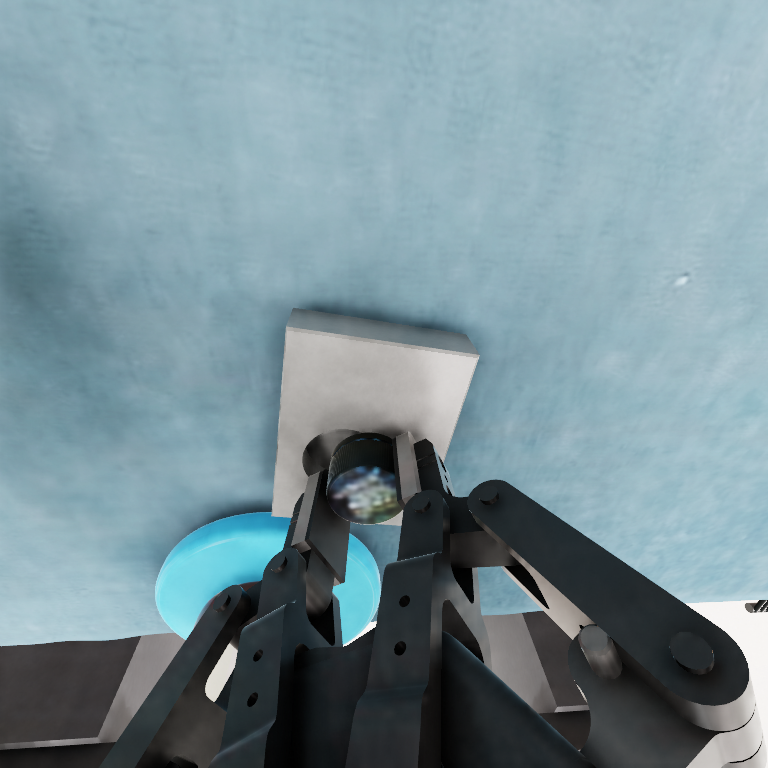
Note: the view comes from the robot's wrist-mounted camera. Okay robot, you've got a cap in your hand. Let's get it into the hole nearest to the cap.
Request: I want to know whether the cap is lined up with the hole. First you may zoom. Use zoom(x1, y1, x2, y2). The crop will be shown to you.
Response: zoom(260, 340, 490, 570)
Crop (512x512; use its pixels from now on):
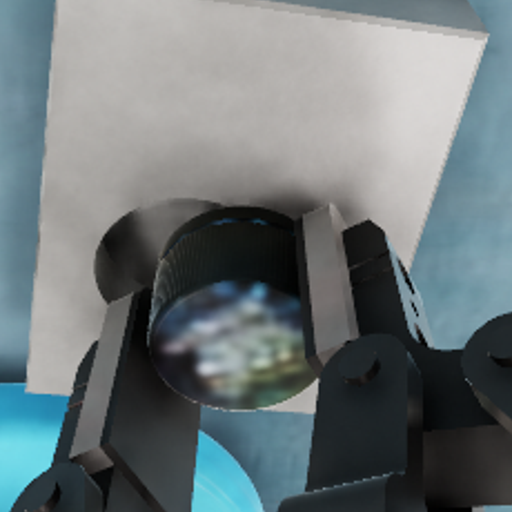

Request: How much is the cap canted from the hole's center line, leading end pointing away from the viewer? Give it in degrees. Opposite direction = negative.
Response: 0
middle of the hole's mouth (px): (187, 272)
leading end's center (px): (241, 272)
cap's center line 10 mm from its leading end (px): (243, 311)
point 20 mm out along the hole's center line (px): (185, 356)
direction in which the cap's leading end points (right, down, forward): [-0.06, -0.49, 0.87]
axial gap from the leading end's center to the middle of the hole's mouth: 1 mm
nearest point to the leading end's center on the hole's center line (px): (187, 274)
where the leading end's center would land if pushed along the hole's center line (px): (241, 270)
